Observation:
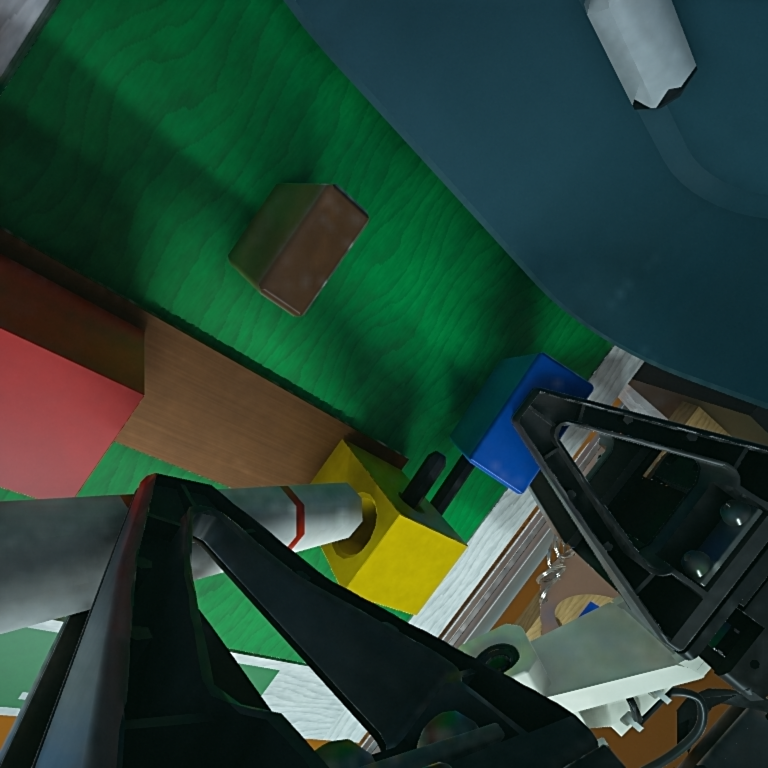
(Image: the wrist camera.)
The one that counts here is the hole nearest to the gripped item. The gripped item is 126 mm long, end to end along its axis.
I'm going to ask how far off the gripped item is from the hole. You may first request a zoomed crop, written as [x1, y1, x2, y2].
[220, 400, 410, 590]
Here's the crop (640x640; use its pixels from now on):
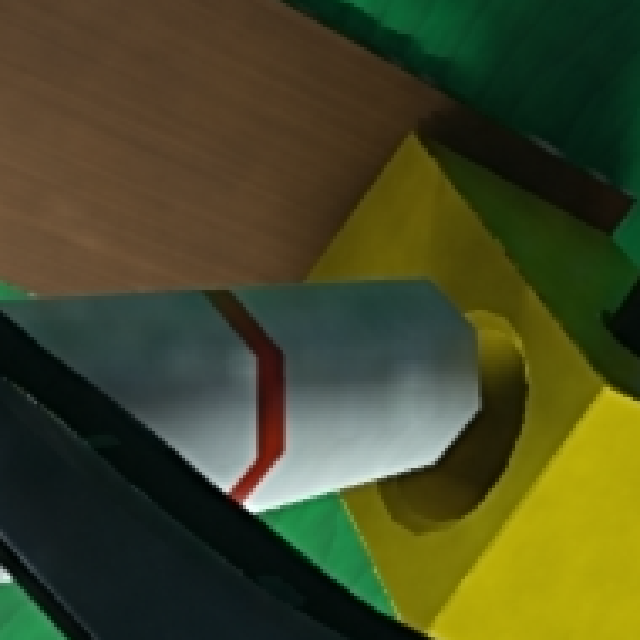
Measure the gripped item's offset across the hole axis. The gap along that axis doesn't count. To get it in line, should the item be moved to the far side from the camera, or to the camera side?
To the camera side, 1 mm.
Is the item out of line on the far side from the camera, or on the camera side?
On the far side from the camera, 1 mm.
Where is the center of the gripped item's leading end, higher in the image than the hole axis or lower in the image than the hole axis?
Higher
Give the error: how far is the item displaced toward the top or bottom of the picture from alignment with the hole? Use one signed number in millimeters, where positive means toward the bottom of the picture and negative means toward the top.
-3 mm
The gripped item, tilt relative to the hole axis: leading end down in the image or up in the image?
Up
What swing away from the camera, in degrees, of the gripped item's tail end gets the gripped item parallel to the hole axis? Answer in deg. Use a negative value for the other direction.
29
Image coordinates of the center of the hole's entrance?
(450, 418)
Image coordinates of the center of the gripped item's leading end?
(408, 368)
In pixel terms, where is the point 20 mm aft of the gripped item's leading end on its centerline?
(302, 384)
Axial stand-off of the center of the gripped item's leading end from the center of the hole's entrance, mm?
7 mm
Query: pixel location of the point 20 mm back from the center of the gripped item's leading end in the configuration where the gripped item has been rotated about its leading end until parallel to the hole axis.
(250, 301)
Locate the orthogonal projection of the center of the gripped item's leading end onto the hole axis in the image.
(401, 398)
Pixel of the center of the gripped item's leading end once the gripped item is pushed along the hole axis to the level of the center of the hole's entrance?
(456, 388)
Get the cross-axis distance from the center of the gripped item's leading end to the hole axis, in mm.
3
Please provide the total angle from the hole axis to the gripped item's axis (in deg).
32
